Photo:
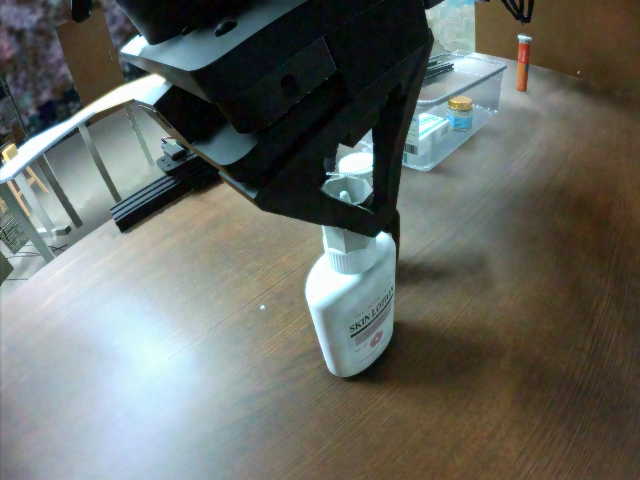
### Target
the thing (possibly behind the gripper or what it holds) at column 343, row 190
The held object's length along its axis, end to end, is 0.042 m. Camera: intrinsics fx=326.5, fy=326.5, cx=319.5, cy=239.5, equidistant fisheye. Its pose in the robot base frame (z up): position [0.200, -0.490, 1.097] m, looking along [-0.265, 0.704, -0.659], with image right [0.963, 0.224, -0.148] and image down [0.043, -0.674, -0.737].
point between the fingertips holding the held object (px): [346, 201]
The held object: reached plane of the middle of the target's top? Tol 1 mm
no
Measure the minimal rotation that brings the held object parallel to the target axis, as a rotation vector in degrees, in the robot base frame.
[0, -5, 0]
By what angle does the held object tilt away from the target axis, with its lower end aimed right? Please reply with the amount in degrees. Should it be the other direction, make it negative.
-5
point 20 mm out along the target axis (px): [338, 150]
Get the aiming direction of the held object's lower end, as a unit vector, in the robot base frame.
[-0.08, 0.00, -1.00]
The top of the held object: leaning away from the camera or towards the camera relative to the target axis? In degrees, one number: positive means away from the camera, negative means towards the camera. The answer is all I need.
-1
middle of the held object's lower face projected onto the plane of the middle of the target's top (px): [344, 191]
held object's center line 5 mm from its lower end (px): [339, 144]
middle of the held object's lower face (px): [339, 155]
